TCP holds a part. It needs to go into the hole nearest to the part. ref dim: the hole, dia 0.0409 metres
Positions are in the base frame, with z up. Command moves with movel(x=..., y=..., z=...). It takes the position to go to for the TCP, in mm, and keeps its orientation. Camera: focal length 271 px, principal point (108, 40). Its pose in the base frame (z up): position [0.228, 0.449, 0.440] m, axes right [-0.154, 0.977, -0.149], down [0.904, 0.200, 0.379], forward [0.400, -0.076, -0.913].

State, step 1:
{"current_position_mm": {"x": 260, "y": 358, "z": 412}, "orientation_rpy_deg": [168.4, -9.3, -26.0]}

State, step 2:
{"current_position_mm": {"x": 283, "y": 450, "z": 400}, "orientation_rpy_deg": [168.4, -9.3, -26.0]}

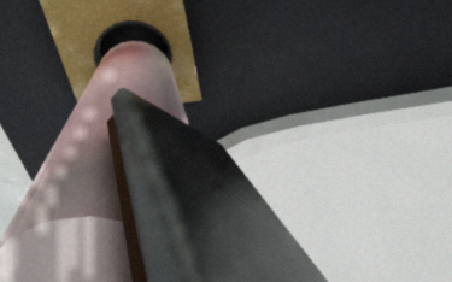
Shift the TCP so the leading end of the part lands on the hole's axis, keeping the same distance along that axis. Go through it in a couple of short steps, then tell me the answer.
Now at {"x": 283, "y": 450, "z": 400}
Move by {"x": -7, "y": -3, "z": 0}
x: 283 - 7 = 276
y: 450 - 3 = 447
z: 400 + 0 = 400
Final answer: movel(x=276, y=447, z=400)
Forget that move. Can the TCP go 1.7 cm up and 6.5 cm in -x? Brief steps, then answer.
Now at {"x": 283, "y": 450, "z": 400}
Move by {"x": -65, "y": 0, "z": 17}
x: 283 - 65 = 218
y: 450 + 0 = 450
z: 400 + 17 = 417
Final answer: movel(x=218, y=450, z=417)
